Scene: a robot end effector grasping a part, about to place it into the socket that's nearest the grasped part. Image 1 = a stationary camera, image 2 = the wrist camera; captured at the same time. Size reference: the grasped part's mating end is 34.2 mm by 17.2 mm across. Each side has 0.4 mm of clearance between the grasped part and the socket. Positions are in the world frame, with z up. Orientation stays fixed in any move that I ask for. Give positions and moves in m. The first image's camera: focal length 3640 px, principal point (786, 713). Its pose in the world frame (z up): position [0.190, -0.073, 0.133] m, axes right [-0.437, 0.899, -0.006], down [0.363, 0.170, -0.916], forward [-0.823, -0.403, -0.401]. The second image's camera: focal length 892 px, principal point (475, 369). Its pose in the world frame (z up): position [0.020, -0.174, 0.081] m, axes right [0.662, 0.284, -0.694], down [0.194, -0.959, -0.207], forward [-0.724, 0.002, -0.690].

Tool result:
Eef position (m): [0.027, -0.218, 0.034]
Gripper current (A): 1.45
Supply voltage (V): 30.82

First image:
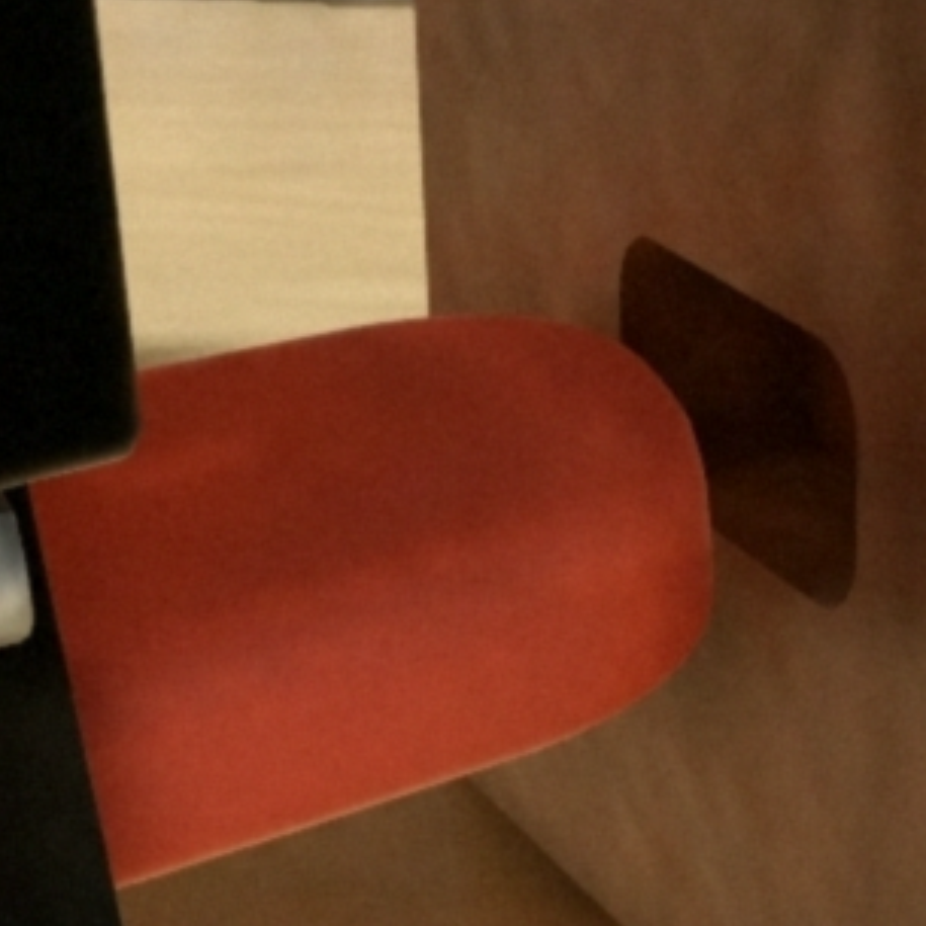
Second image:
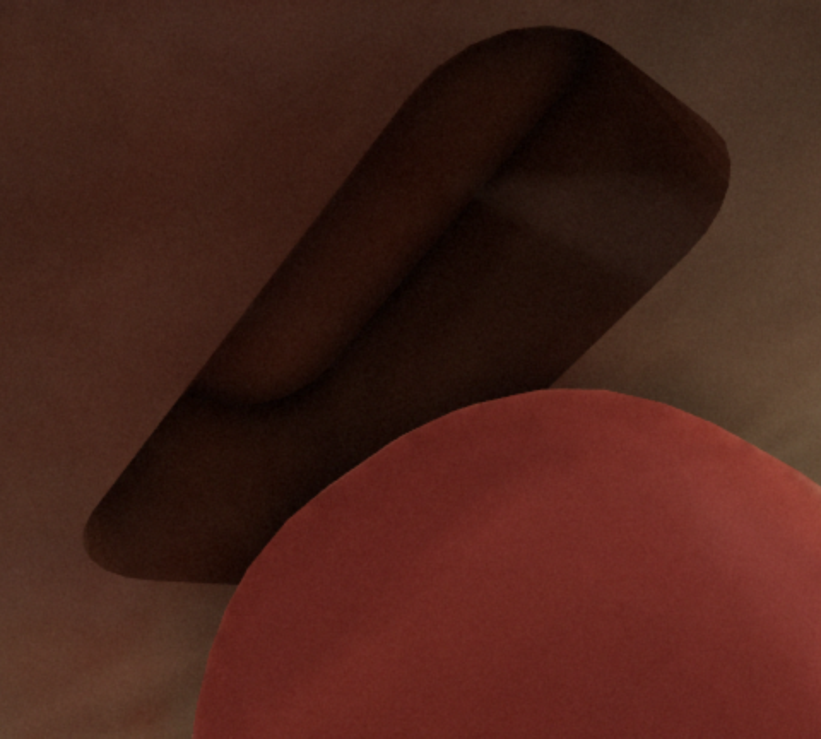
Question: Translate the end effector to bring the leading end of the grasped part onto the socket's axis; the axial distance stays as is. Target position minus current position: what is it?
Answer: [0.002, 0.003, 0.005]
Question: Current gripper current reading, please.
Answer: 1.45 A
